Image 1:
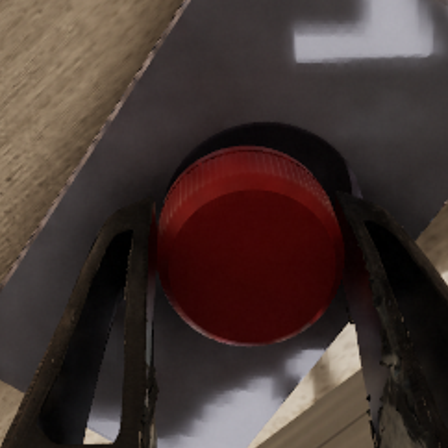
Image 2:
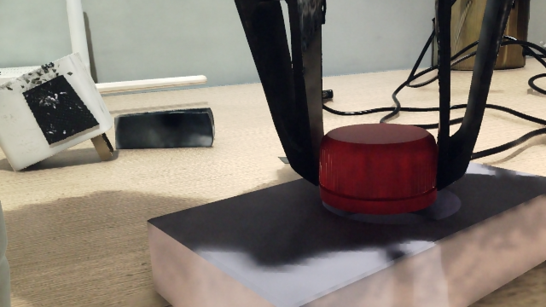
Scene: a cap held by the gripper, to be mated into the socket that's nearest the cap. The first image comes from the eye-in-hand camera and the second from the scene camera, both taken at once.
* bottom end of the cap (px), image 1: [245, 228]
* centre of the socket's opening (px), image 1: [262, 220]
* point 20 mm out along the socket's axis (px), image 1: [273, 266]
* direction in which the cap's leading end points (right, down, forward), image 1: [0.00, -0.29, 0.96]
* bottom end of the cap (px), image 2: [377, 194]
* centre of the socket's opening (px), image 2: [389, 199]
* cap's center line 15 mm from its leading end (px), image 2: [377, 140]
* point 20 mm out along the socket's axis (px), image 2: [389, 126]
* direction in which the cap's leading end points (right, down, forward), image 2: [0.05, 0.97, 0.24]
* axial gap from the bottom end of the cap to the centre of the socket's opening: 0.15 cm
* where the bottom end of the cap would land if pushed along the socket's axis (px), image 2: [377, 199]
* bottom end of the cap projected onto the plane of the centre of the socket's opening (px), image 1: [245, 225]
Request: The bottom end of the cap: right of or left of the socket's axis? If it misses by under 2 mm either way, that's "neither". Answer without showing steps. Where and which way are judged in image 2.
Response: left
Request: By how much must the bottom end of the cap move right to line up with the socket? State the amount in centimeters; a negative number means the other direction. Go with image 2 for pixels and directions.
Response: 0.32
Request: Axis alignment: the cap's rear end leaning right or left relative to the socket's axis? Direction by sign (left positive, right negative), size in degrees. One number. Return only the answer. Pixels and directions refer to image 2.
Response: 0
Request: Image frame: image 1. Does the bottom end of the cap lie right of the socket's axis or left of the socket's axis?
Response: left
